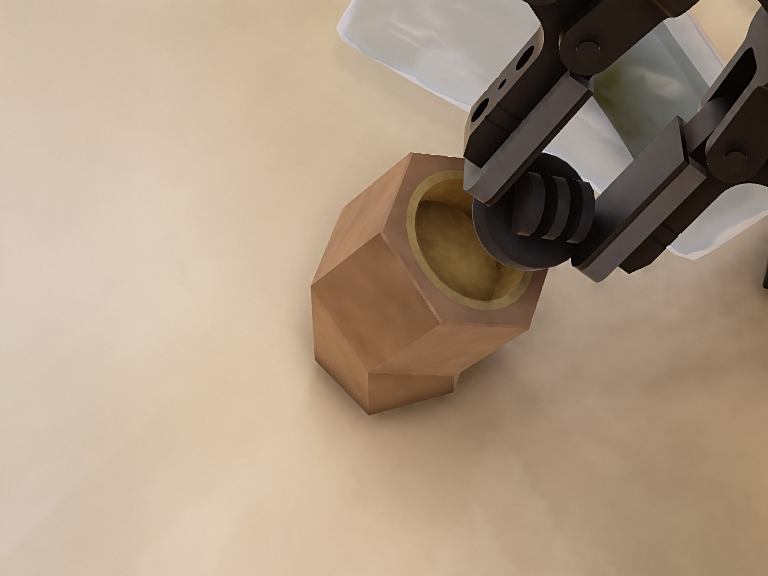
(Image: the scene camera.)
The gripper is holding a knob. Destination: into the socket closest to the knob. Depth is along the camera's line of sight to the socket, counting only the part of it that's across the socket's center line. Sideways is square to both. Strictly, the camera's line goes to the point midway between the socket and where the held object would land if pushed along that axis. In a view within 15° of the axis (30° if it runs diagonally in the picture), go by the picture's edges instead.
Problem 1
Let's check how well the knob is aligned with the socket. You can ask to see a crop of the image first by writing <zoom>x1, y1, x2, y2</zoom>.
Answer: <zoom>320, 80, 640, 400</zoom>
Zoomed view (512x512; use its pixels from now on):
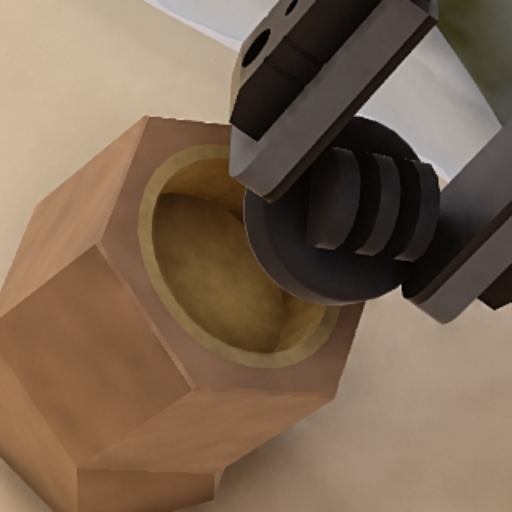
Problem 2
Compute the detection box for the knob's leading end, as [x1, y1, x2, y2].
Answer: [241, 121, 409, 306]
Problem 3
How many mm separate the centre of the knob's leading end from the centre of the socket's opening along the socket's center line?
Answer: 9.0 mm
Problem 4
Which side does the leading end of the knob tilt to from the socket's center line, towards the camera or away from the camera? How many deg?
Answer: 19° away
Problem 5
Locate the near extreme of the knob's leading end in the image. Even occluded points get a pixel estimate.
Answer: x=254, y=259
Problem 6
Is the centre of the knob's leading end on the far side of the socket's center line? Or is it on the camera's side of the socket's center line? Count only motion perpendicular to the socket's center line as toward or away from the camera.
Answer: far side
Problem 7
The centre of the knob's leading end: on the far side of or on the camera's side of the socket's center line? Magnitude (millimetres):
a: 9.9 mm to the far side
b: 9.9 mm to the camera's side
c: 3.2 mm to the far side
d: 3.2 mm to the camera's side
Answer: a
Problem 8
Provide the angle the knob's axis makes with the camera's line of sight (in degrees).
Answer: 26
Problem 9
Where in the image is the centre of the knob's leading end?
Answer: x=326, y=213
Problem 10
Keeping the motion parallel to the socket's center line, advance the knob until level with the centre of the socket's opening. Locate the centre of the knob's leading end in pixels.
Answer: x=291, y=238
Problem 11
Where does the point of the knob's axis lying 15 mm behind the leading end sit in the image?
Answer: x=372, y=202
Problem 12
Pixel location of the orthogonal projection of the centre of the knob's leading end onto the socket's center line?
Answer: x=276, y=230
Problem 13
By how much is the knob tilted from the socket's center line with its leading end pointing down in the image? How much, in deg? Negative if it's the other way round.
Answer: -9
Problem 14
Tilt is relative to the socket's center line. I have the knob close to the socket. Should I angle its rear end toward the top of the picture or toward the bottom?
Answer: Top
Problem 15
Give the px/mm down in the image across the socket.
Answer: 6.9
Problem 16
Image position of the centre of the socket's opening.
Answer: x=242, y=254
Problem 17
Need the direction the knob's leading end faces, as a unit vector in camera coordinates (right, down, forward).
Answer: [-0.36, 0.07, 0.93]
